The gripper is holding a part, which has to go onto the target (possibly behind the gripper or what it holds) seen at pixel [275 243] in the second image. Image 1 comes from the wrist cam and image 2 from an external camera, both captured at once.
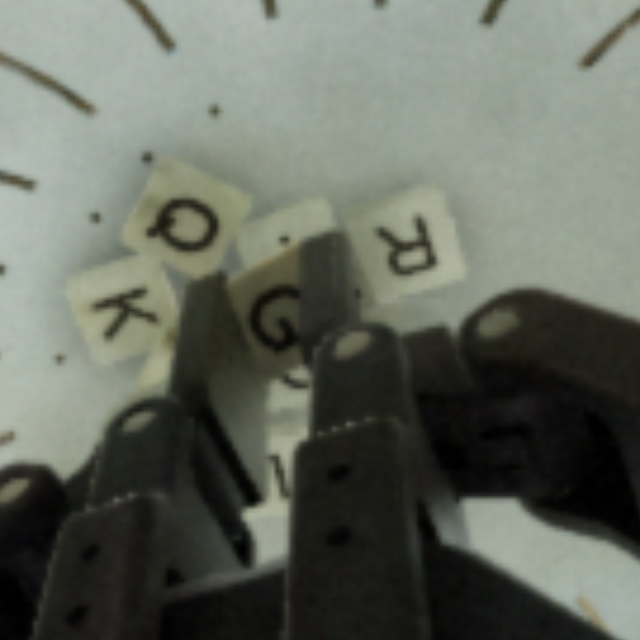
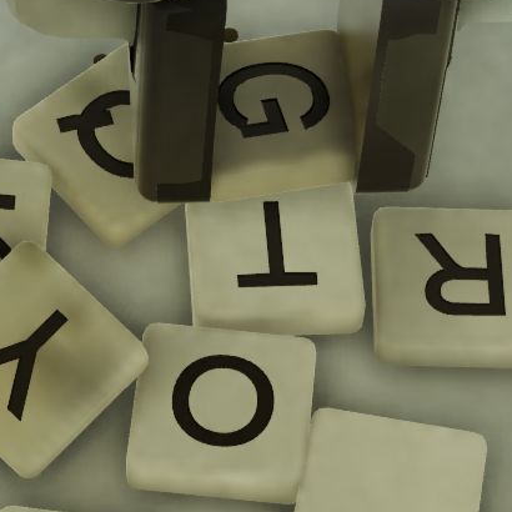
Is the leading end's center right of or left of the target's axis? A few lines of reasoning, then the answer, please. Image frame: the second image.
Leading end at (272, 129), target at (275, 243)
Gap along the axis ≈ 20.0 mm
Pushed straight on, it lands at (261, 239)
Its miss has a component of 13.4 px left
Scale that way ≈ 9.05 px/mm
Offset = 13.4 / 9.05 = 1.5 mm
Answer: Left
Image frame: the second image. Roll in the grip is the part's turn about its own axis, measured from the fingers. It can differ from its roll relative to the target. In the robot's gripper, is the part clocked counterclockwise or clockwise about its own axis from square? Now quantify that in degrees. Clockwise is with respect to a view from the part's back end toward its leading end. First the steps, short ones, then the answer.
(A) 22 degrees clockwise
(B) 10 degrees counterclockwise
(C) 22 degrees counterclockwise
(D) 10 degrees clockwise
Across its leading end, its midline runs from (183, 142) to (359, 116)
Square in the fingers, that would run from (181, 131) to (361, 127)
So it's rolled about 10° counterclockwise
Answer: B
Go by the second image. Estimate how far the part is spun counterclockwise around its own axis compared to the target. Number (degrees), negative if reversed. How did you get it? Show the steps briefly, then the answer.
Across its leading end, its midline runs from (183, 142) to (359, 116)
Matched to the target, that would run from (181, 131) to (361, 127)
So it's rolled about 10° counterclockwise
Answer: 10
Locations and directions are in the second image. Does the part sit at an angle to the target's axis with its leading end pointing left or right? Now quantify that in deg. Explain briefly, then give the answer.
Leading end at (272, 129)
10 mm back along its center line: (276, 59)
If it were straight, that would be at (277, 68)
The difference has a component of 2.1 px left
At about 9.93 px/mm, that's 2.1 / 9.93 = 0.2 mm
Its back end leans asin(0.2 / 10) = 1° that way, so its leading end points right
Answer: Right, 1 degree
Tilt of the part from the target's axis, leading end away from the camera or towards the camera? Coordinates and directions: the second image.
Towards
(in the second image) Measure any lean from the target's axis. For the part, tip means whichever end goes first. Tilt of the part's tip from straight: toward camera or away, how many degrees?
Toward, 8°
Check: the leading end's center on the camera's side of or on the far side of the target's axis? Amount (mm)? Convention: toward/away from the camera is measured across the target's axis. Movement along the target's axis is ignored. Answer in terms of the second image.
Far side, 0.4 mm
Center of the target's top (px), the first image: (295, 263)
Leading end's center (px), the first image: (285, 307)
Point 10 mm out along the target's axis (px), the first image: (295, 284)
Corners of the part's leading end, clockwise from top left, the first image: (210, 288), (303, 234), (361, 326), (268, 377)
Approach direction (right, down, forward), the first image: [0.08, -0.34, 0.94]
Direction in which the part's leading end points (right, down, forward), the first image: [0.13, -0.22, 0.97]
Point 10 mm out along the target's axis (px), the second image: (280, 190)
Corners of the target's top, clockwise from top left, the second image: (184, 176), (352, 172), (368, 312), (194, 318)
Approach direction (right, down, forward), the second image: [-0.04, 0.55, 0.83]
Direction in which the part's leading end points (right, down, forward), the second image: [-0.04, 0.66, 0.75]
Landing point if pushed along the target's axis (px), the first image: (287, 262)
